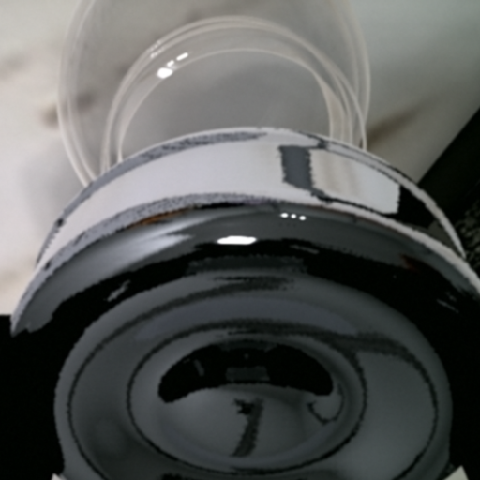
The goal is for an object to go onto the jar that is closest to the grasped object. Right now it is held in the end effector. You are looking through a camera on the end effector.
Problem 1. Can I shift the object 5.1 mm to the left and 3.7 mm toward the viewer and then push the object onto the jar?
Not yet. That move goes the wrong way. Tilt the object's tail end 7° to the right, pivoting on its leading end. Move the object 5.1 mm to the right and 3.7 mm toward the viewer. Then guide it straight on.
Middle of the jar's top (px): [237, 182]
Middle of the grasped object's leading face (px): [244, 334]
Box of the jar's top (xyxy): [102, 32, 366, 290]
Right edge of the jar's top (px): [369, 142]
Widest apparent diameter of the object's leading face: 434 px
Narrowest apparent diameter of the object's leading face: 330 px
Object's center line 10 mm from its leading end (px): [246, 396]
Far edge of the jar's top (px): [264, 285]
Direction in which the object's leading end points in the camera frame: [0.04, -0.62, 0.78]
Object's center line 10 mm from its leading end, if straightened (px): [258, 394]
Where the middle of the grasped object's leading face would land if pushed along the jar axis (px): [215, 208]
